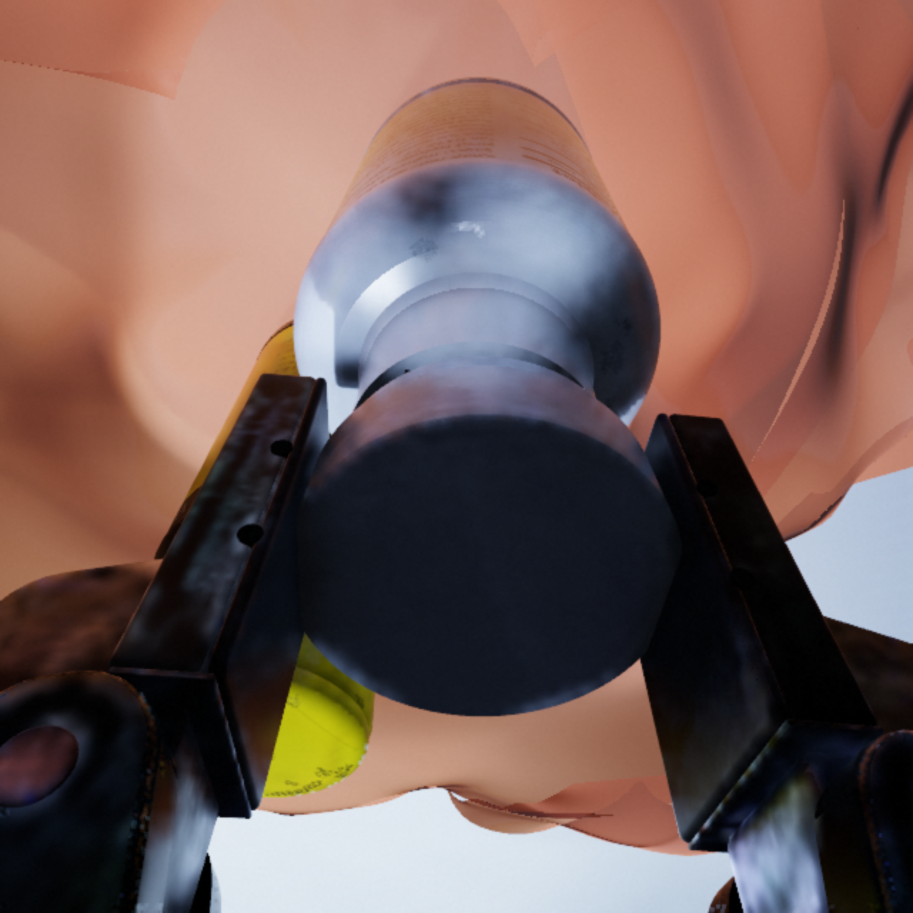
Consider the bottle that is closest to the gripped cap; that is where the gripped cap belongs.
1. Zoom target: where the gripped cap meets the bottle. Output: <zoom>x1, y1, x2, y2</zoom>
<zoom>200, 240, 750, 790</zoom>
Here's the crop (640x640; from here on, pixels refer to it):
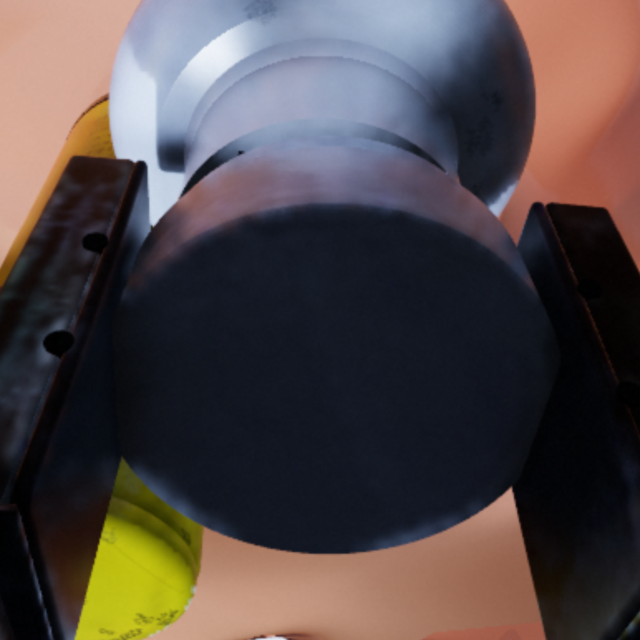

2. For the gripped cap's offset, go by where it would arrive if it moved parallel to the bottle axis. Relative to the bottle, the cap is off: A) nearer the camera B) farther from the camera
B

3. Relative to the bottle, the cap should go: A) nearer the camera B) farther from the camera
A

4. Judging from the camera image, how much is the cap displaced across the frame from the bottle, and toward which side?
1 mm toward the right

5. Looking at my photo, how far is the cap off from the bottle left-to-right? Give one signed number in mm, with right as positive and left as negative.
+1 mm

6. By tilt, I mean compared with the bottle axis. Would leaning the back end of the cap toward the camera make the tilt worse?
Yes

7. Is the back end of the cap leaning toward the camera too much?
Yes
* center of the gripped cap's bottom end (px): [325, 298]
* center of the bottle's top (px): [319, 250]
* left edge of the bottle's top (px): [171, 250]
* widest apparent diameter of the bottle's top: 301 px
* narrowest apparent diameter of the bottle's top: 235 px
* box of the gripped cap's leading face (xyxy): [151, 135, 501, 426]
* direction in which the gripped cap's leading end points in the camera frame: [0.01, -0.52, 0.85]
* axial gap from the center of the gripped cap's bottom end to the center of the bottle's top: 5 mm
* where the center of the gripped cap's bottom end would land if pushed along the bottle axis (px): [325, 266]
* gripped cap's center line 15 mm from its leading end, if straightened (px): [326, 412]
